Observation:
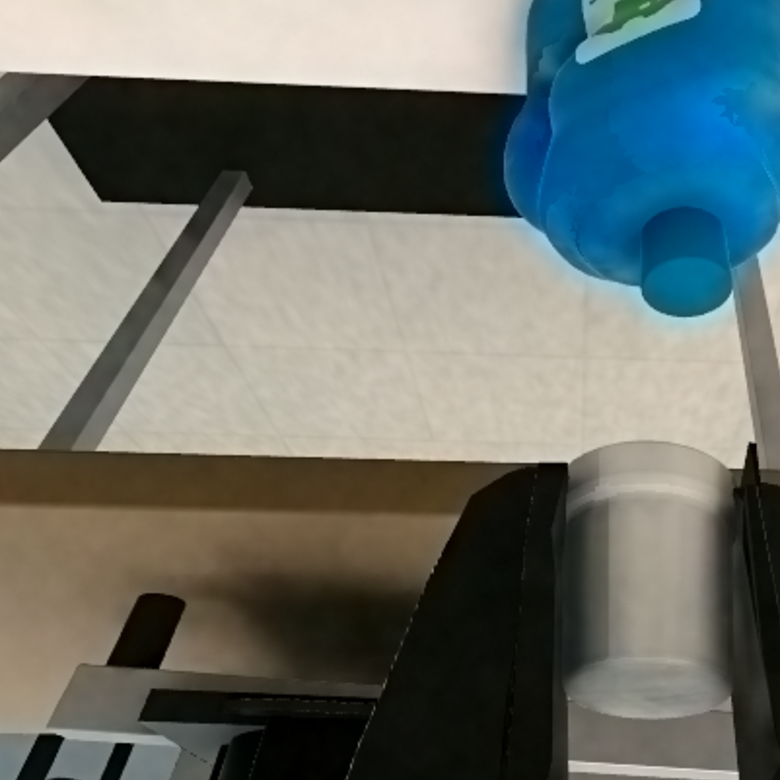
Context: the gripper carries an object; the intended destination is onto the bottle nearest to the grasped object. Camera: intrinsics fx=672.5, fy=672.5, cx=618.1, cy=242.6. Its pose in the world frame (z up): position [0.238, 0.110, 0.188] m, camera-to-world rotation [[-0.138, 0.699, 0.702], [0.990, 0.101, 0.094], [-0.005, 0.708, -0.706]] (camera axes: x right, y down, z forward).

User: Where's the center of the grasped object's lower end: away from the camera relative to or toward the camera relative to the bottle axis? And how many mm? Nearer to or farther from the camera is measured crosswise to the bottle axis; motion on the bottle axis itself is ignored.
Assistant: 3 mm away
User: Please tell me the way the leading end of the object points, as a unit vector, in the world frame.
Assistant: [0.09, 0.03, -1.00]
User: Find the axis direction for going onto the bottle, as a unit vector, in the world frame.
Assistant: [0.00, 0.00, -1.00]
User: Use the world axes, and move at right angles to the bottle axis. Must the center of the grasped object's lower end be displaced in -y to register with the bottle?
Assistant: No
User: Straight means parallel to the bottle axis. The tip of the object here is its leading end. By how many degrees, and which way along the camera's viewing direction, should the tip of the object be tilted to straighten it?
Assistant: 6° toward the camera
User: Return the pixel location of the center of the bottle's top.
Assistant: (686, 290)
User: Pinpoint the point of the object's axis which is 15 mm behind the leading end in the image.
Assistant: (647, 606)
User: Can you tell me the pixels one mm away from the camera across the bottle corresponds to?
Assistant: 3.9
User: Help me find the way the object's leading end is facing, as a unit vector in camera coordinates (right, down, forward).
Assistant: [0.02, -0.64, 0.77]
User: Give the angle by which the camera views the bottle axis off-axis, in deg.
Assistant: 49
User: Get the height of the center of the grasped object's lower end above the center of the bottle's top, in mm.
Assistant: 33
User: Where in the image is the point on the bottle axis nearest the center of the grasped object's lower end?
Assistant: (703, 478)
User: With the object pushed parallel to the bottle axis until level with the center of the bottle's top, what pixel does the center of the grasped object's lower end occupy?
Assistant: (641, 305)
